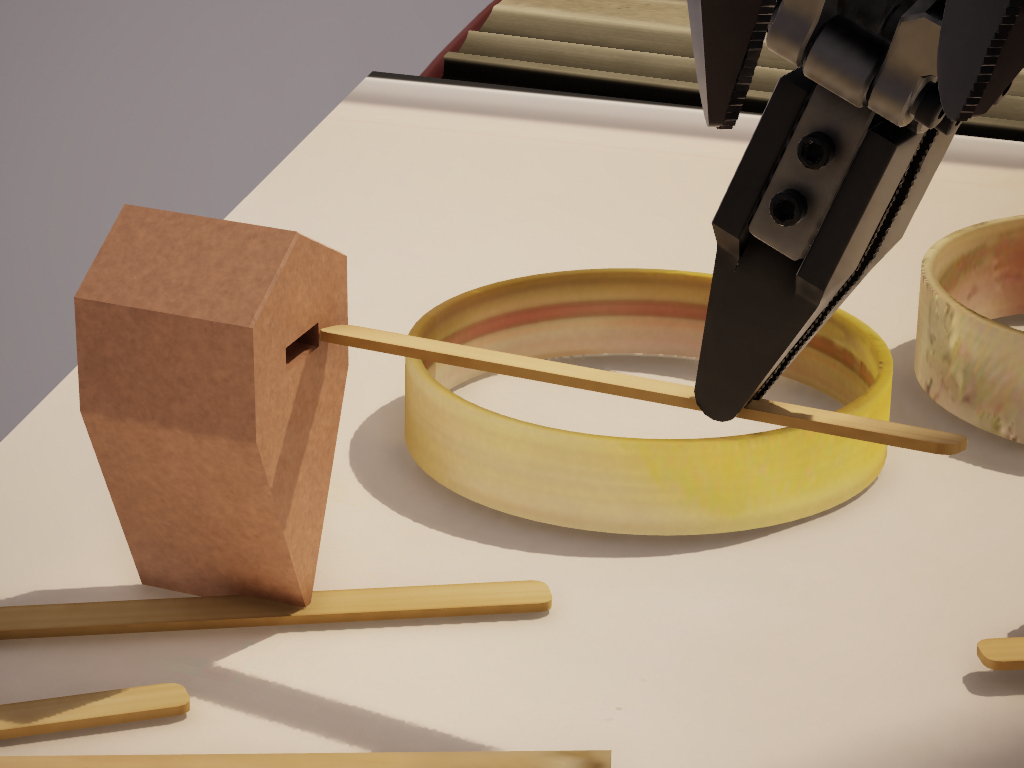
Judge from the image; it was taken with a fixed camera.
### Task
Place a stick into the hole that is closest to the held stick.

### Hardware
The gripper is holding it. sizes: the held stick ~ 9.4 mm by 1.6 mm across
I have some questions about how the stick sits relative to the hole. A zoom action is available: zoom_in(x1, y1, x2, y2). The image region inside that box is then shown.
zoom_in(250, 160, 520, 430)
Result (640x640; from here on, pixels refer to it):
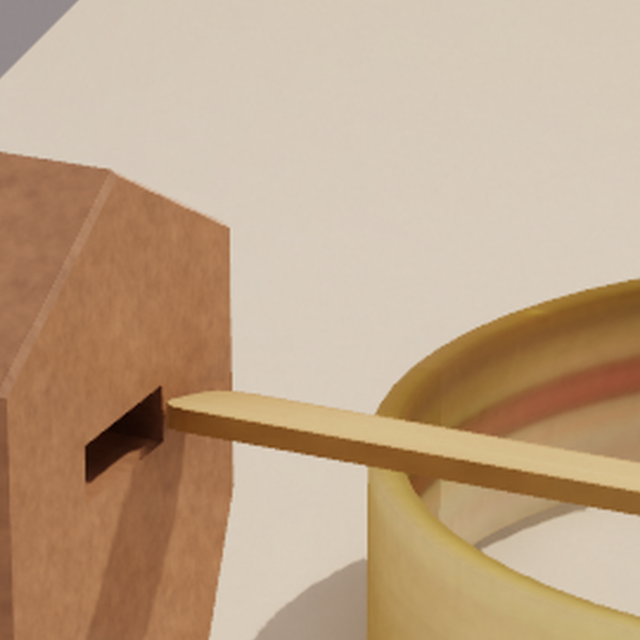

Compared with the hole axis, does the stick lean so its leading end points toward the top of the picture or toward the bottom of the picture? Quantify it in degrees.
0°

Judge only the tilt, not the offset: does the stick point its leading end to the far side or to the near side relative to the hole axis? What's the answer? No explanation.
Far side

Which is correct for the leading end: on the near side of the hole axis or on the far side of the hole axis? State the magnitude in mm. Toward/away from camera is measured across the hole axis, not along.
7.6 mm to the far side

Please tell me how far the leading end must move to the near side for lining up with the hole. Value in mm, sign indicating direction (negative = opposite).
7.6

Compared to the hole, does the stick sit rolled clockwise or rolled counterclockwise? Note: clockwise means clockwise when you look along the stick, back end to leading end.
Clockwise

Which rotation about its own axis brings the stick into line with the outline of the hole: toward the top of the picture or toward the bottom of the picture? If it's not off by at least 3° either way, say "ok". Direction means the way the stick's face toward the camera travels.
Down

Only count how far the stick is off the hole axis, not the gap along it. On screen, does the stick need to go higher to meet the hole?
No

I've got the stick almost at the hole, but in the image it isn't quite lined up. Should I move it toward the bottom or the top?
bottom

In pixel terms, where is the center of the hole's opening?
[124, 443]

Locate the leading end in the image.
[187, 407]

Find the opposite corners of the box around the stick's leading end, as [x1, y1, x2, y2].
[153, 388, 220, 425]

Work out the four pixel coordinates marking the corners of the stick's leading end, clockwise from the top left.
[154, 402], [220, 388], [218, 411], [153, 425]

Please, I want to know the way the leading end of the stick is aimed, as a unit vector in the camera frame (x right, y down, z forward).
[-0.88, -0.16, 0.46]

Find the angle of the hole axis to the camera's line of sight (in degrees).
65

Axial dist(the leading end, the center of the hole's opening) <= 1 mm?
Yes

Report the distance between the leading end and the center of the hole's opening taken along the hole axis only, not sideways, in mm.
0.8

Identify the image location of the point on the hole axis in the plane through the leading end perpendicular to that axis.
[134, 445]

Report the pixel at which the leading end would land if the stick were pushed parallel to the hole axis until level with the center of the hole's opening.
[176, 405]

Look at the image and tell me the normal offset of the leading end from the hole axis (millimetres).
8.3
